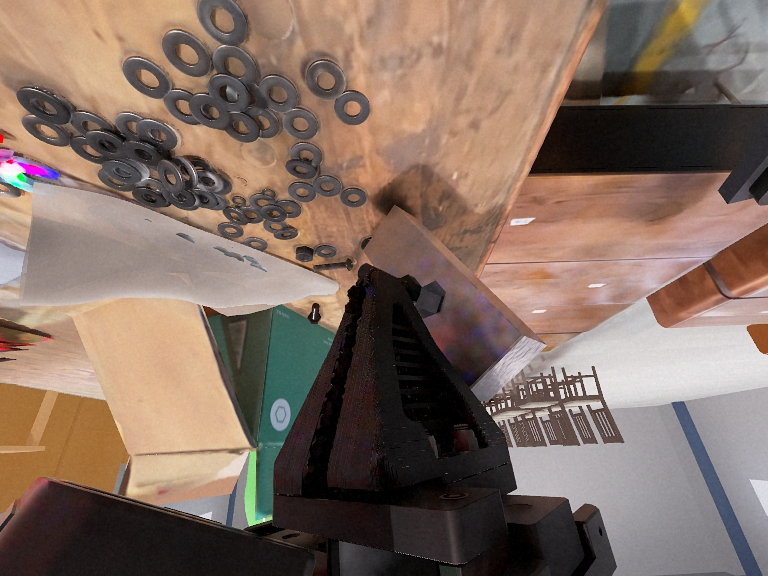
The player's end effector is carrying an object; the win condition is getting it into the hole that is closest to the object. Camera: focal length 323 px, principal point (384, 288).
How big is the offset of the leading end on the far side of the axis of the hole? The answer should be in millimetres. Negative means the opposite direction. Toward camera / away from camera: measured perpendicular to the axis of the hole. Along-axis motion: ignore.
-2
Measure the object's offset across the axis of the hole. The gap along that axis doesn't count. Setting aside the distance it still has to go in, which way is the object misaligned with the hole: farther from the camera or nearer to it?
Nearer
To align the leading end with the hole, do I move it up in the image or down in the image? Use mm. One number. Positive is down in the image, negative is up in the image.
0
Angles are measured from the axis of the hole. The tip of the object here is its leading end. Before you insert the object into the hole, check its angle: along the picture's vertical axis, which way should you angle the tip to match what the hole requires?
Up
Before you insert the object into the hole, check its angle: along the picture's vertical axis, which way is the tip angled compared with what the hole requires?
Down
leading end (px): (410, 292)
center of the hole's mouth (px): (429, 299)
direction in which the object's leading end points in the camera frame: [0.71, 0.31, 0.63]
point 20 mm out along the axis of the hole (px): (402, 288)
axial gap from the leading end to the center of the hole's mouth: 16 mm
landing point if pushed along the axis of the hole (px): (432, 301)
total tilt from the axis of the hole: 2°
